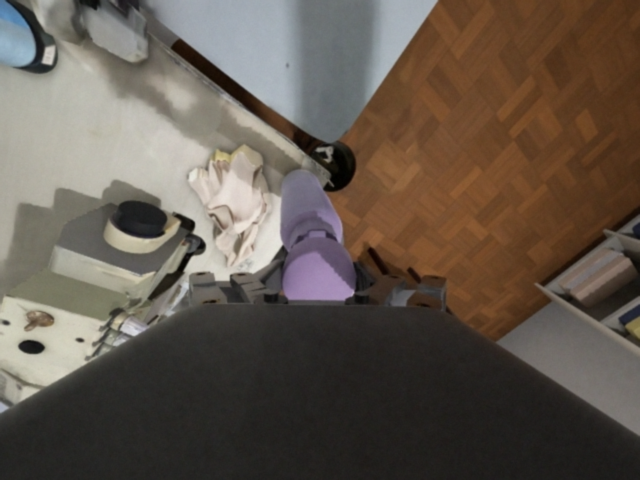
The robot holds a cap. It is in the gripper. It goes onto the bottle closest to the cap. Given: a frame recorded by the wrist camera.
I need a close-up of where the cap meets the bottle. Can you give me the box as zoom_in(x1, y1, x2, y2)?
zoom_in(260, 200, 380, 320)
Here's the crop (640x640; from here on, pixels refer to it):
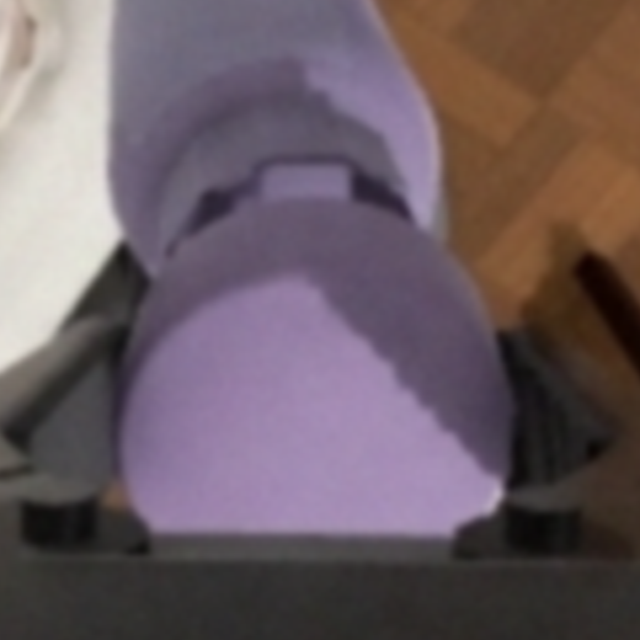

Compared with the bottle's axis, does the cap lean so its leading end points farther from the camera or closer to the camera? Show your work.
If it were straight, the cap would be seen about 36° from end-on
It's seen about 29° from end-on
Its rear end leans 36 - 29 = 7° closer to the camera, so its leading end points farther from the camera
Final answer: farther

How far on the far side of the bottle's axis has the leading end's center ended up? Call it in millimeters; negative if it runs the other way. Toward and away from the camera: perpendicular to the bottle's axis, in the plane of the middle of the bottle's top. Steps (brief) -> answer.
Leading end at (312, 360), bottle at (302, 279)
Gap along the axis ≈ 28.0 mm
Pushed straight on, it lands at (290, 268)
Its miss has a component of 13.2 px closer to the camera
Scale that way ≈ 4.8 px/mm
Offset = 13.2 / 4.8 = 2.8 mm
Final answer: -2.8

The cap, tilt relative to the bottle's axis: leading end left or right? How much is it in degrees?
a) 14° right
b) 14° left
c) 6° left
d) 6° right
d
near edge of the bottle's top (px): (272, 157)
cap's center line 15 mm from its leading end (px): (312, 410)
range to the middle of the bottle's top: 20.7 cm
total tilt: 10°
